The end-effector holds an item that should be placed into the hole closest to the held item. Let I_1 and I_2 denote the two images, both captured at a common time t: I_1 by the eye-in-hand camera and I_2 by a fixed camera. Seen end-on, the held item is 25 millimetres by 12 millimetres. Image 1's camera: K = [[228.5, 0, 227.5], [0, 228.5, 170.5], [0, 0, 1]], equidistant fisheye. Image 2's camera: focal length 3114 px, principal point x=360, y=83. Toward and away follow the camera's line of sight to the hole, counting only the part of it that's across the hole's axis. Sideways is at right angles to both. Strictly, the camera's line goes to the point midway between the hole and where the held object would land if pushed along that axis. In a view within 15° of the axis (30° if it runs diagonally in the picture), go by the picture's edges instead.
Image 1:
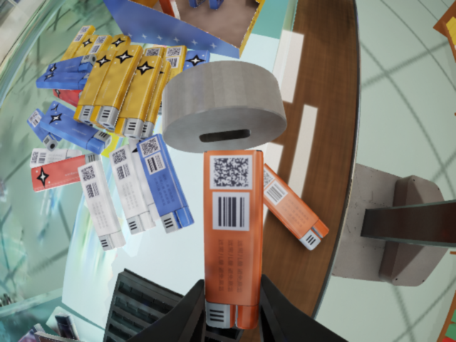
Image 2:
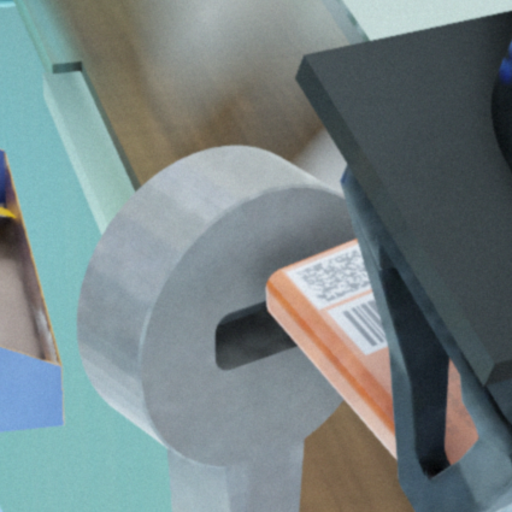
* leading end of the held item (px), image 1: x=233, y=151
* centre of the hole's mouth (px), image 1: x=225, y=136
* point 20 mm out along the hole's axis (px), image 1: x=229, y=174
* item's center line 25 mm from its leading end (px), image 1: x=233, y=210
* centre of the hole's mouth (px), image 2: x=267, y=328
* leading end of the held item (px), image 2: x=319, y=274
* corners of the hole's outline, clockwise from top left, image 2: x=215, y=318, x=318, y=282, x=317, y=338, x=215, y=375
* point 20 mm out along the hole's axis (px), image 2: x=324, y=367
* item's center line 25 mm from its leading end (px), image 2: x=381, y=344
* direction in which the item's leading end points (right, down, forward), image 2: [-0.50, -0.50, 0.70]
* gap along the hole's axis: 13.7 mm
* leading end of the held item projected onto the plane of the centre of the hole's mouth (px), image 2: x=279, y=249
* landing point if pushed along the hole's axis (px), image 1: x=229, y=121
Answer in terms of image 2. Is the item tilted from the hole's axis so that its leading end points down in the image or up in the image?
up
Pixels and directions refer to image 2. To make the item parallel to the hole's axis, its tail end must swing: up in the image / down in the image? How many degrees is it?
up, 11°
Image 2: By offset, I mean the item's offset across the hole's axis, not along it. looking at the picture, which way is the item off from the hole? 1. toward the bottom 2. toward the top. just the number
2
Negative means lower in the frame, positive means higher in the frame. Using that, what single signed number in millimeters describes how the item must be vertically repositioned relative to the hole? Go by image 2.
-15.0 mm
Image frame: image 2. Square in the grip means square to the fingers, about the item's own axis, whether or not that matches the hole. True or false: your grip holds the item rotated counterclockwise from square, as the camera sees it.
True
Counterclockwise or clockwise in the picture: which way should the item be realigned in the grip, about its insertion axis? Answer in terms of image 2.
clockwise
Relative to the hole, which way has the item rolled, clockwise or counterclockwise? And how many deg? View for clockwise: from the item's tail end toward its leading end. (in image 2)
counterclockwise, 9°
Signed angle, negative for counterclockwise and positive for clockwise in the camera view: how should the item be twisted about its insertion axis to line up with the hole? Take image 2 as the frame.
9°
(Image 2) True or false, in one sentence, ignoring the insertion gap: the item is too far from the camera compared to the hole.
False, it is not too far from the camera.
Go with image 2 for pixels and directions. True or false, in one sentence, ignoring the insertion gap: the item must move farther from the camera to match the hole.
True, it must move farther from the camera.
